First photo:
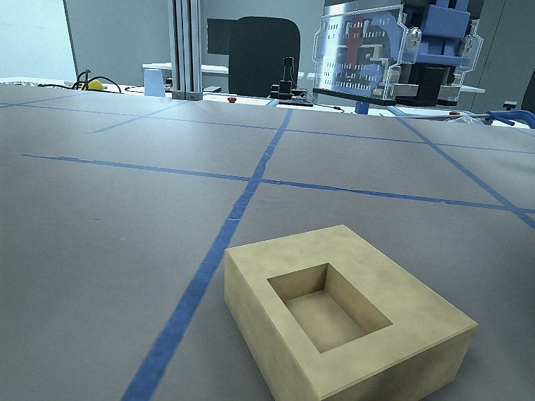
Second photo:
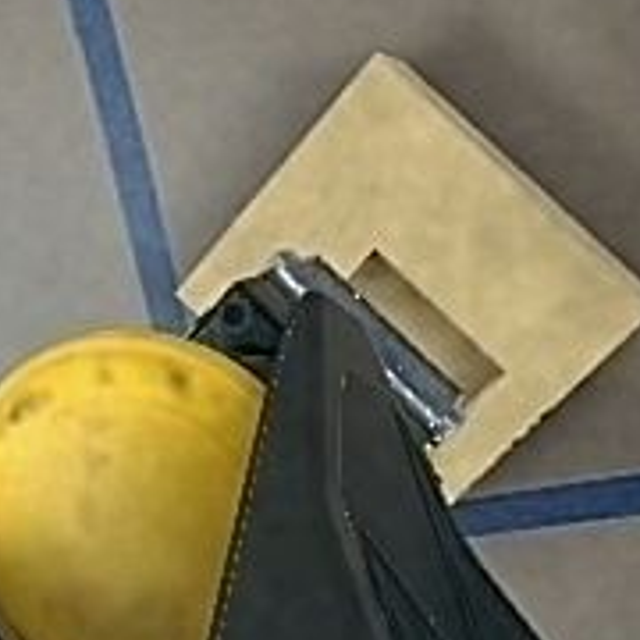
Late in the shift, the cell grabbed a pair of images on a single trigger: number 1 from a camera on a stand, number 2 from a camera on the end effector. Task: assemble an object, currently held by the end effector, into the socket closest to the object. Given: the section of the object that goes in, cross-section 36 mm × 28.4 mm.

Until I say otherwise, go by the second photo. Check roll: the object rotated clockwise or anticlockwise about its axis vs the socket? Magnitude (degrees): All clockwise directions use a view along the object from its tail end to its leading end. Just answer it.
anticlockwise, 0.2°
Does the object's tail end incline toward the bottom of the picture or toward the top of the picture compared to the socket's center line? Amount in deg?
up, 1.3°
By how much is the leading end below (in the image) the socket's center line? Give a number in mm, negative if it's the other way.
-9.6
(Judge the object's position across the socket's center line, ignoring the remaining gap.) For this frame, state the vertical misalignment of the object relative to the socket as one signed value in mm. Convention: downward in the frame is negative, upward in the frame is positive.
+9.6 mm
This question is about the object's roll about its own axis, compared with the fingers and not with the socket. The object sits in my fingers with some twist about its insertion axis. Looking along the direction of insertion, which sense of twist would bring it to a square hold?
Clockwise
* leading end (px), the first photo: (379, 99)
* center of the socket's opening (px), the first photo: (325, 299)
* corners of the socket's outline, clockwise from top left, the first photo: (266, 279), (328, 262), (393, 324), (320, 353)
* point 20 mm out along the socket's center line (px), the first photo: (332, 256)
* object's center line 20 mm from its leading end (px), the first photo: (393, 24)
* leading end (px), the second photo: (331, 387)
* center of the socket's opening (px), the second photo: (391, 360)
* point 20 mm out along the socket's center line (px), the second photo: (372, 378)
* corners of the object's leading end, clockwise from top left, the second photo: (311, 247), (472, 400), (350, 523), (199, 375)
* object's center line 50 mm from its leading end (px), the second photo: (223, 466)
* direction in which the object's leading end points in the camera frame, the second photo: [0.31, -0.19, 0.93]
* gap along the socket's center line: 73.3 mm
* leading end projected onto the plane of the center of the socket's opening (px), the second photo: (412, 318)
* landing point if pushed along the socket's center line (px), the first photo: (341, 288)
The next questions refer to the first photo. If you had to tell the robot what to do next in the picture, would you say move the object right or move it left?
I'd say move it left.
